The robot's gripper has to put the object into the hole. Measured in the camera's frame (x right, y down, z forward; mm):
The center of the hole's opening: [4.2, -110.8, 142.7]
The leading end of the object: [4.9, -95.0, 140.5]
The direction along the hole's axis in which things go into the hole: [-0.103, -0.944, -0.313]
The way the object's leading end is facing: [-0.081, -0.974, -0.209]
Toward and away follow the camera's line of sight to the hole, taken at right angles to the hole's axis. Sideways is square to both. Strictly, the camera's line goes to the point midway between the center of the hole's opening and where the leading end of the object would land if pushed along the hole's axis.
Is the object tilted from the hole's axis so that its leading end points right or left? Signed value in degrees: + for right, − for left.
1
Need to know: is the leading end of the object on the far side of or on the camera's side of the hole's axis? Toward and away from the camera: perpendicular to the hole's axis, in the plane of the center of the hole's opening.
camera's side
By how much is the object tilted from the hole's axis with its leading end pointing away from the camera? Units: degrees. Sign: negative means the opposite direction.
6
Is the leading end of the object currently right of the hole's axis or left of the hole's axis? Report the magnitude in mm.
0 mm
